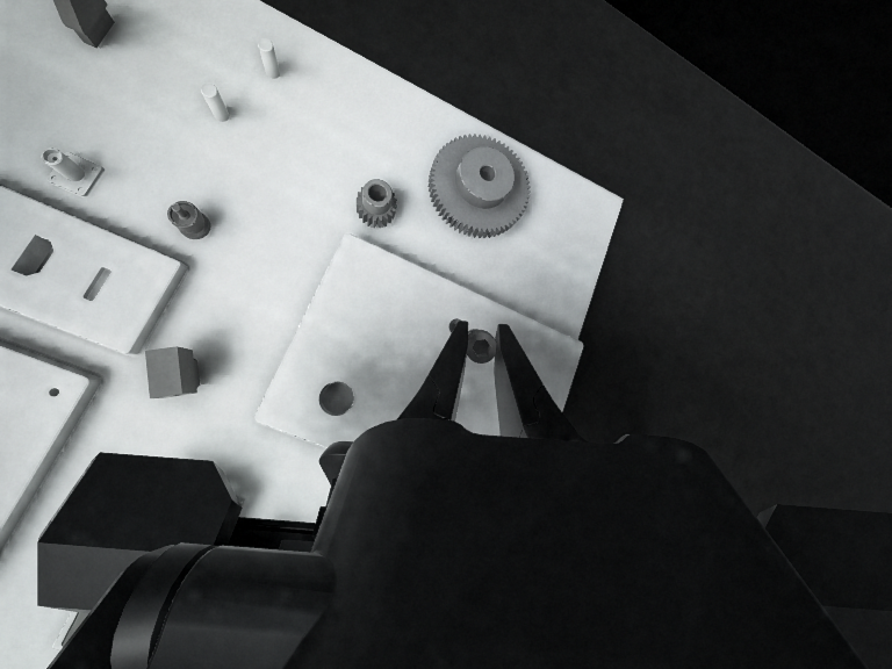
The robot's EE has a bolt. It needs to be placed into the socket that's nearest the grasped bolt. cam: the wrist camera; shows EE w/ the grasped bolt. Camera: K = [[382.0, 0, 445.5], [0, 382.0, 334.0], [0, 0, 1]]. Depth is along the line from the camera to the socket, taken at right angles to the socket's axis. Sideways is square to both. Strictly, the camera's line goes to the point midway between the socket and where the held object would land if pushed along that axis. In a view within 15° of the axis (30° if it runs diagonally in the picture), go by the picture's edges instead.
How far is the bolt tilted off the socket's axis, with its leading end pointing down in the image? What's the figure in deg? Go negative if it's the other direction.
-9.2
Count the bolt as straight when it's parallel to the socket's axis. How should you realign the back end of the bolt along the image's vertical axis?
Tilt it up
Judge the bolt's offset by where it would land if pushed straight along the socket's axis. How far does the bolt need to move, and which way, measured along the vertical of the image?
8.6 mm toward the top
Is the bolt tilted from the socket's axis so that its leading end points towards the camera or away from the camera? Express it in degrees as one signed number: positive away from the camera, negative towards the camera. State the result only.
17.6
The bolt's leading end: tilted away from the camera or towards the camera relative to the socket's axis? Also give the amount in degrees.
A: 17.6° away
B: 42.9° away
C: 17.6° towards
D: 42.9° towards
A
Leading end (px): [474, 337]
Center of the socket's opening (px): [457, 326]
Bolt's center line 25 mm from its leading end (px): [480, 346]
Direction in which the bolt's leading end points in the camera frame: [-0.02, -0.15, 0.99]
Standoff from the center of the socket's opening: 30.4 mm
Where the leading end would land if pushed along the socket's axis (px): [458, 343]
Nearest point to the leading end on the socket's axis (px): [473, 317]
